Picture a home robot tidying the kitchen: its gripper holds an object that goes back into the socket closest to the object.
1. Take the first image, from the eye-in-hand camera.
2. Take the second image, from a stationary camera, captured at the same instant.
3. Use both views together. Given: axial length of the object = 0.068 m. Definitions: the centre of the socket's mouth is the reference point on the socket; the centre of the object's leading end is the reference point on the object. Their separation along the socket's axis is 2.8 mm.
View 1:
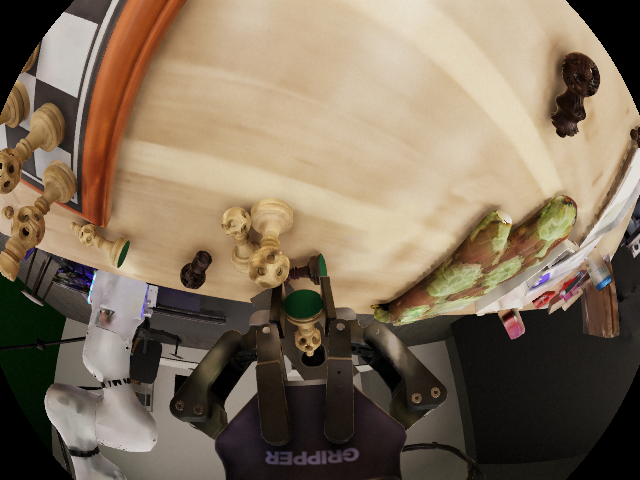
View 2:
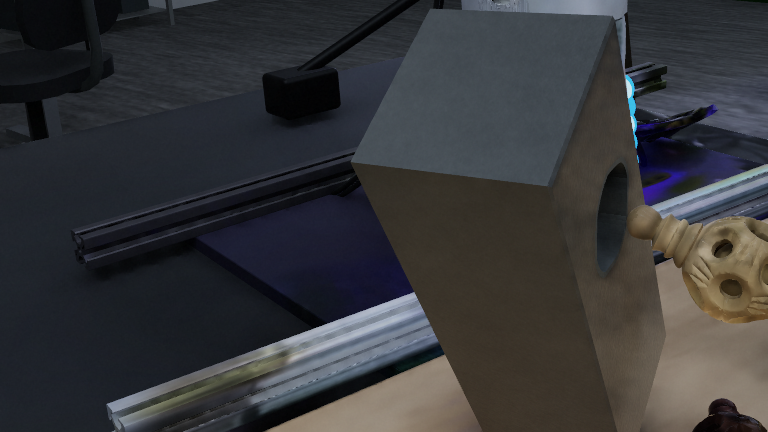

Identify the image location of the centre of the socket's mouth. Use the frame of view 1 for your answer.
(312,354)
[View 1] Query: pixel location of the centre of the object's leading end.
(309,354)
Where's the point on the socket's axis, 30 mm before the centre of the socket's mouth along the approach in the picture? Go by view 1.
(312,348)
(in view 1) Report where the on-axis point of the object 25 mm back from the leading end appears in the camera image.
(307,338)
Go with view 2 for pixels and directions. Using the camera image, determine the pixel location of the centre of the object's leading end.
(628,215)
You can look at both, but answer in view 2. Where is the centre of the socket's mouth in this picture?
(612,217)
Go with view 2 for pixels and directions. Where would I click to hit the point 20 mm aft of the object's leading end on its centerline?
(715,258)
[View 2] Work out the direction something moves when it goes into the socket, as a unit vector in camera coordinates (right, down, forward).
[-0.88, -0.13, 0.46]
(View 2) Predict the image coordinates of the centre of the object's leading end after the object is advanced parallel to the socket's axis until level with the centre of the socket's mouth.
(616,213)
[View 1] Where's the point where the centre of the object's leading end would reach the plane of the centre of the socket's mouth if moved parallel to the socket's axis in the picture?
(310,354)
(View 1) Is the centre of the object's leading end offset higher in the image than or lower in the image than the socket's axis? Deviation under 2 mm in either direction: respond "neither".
neither
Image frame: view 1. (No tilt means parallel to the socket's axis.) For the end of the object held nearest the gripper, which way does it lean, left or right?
left
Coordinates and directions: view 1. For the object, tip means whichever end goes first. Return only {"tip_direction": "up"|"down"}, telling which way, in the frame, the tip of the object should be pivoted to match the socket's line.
{"tip_direction": "up"}
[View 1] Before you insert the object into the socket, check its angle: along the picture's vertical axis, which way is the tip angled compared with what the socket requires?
Down
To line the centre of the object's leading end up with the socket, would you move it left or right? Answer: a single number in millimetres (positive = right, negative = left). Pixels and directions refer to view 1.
2.6
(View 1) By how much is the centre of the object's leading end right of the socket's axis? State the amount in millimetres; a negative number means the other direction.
-2.6
